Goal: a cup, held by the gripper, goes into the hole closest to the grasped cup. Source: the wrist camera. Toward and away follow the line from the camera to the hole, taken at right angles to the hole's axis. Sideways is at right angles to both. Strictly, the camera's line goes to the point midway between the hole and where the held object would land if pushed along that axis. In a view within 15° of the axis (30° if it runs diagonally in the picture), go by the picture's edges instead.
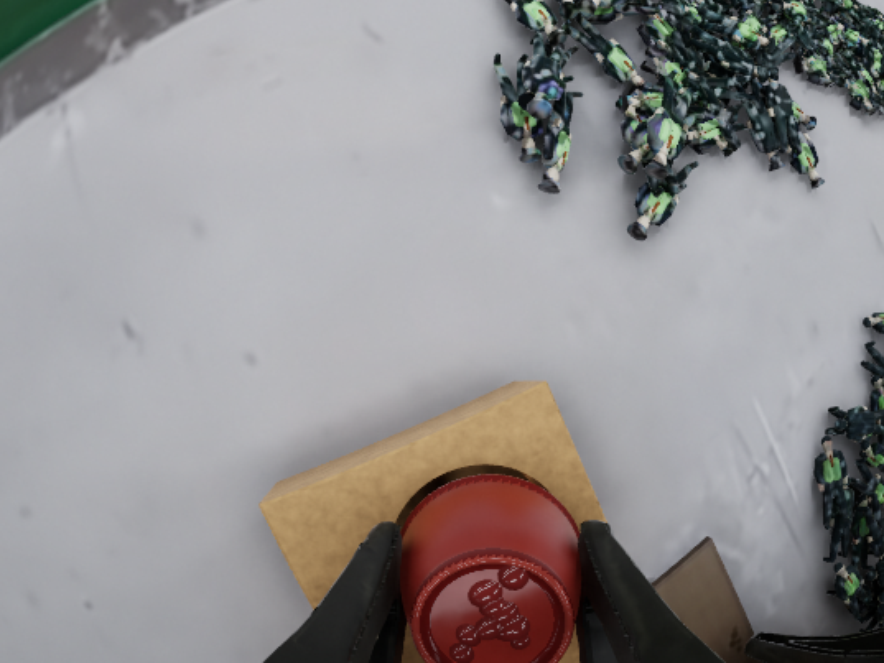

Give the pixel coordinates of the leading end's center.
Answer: (489, 562)

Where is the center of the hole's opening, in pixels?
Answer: (481, 552)

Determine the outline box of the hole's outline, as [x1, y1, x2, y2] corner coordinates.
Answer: [388, 464, 568, 631]

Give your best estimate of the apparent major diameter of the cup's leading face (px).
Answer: 187 px

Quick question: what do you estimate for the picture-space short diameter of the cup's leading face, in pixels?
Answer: 167 px

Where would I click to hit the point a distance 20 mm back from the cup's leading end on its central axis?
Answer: (491, 599)

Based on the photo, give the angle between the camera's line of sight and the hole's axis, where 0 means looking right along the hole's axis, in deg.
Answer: 23°

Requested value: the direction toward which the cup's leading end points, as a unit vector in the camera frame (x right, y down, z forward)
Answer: [0.01, 0.22, 0.98]

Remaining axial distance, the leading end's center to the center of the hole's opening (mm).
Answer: 6.4 mm

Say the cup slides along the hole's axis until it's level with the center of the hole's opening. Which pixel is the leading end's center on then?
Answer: (483, 553)

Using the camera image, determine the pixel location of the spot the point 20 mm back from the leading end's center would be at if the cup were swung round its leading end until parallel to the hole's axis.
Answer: (517, 598)

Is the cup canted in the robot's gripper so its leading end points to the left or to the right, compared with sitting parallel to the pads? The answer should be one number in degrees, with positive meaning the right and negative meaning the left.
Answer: 0

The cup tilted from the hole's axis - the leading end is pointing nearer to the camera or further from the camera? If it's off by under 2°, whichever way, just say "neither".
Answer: further
